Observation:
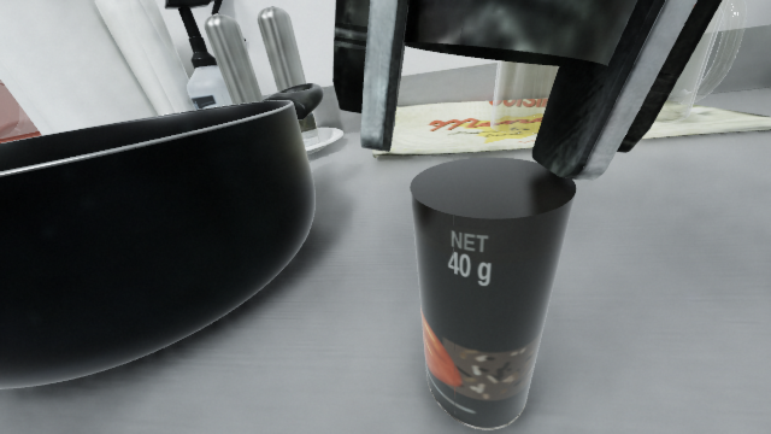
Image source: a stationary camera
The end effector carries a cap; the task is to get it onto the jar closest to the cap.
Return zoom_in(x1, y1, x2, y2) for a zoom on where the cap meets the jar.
zoom_in(340, 0, 670, 330)
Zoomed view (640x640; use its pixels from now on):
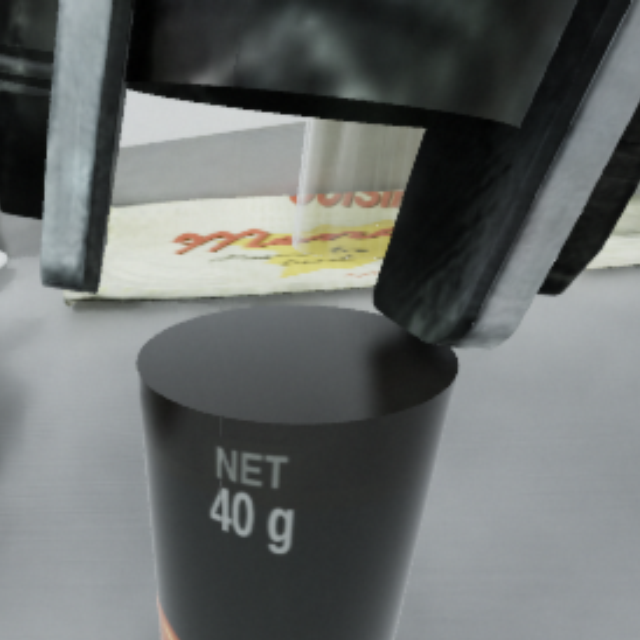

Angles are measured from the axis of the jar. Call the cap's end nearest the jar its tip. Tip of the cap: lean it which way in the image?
Right

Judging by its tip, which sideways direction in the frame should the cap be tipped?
Right

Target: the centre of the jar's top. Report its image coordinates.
[282, 350]

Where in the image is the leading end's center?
[300, 108]

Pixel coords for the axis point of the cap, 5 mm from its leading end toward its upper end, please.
[315, 53]

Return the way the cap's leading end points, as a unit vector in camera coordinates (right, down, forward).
[-0.11, 0.86, 0.50]

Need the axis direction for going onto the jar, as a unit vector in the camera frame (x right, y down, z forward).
[0.13, 0.87, 0.48]

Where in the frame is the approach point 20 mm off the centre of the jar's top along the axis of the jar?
[291, 194]

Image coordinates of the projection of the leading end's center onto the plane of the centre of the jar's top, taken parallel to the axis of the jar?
[285, 351]
